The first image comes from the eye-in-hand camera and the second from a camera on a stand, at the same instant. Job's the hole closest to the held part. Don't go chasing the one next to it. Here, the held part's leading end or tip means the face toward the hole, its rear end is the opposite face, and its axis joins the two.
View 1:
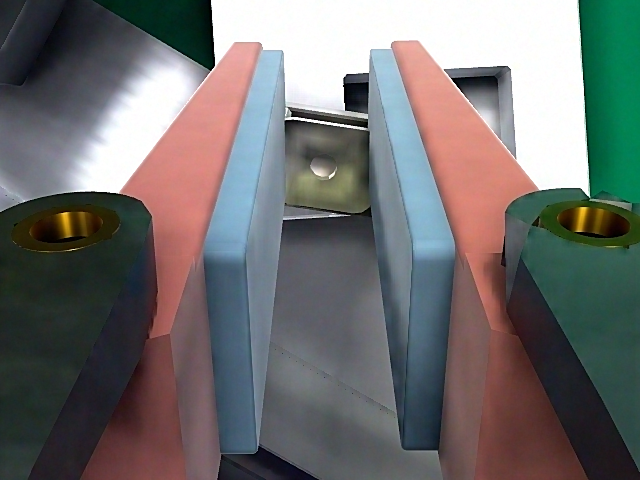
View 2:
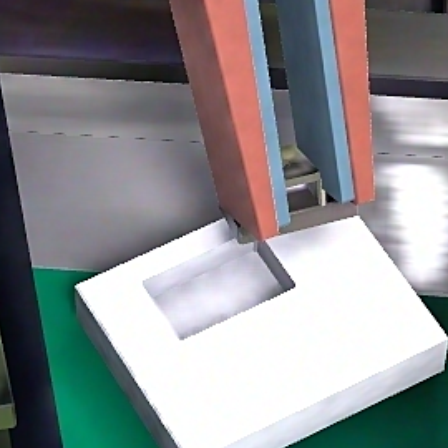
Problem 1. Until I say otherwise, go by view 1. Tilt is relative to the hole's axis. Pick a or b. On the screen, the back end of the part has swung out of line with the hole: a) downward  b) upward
a
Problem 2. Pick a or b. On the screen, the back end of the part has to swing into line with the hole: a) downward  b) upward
b
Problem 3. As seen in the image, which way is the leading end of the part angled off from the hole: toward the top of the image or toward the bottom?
top
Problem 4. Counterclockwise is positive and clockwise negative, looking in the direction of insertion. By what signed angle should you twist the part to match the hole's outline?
+11.8°
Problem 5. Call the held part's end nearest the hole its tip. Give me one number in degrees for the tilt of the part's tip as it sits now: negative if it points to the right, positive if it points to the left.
-3.2°
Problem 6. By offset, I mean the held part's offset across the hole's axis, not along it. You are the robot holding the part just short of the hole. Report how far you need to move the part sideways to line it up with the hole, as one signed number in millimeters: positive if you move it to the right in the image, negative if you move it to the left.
+19.6 mm
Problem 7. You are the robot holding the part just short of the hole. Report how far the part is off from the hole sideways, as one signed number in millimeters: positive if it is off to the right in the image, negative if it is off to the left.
-19.6 mm
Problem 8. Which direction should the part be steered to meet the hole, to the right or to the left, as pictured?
It should be steered to the right.
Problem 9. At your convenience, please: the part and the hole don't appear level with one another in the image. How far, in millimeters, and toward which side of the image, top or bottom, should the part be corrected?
Toward the top, 6.6 mm
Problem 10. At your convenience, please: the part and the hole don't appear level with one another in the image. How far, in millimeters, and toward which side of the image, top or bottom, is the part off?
Toward the bottom, 6.6 mm
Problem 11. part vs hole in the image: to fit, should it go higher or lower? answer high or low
high
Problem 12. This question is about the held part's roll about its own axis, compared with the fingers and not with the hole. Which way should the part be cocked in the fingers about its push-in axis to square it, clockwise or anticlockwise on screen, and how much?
anticlockwise, 9.0°
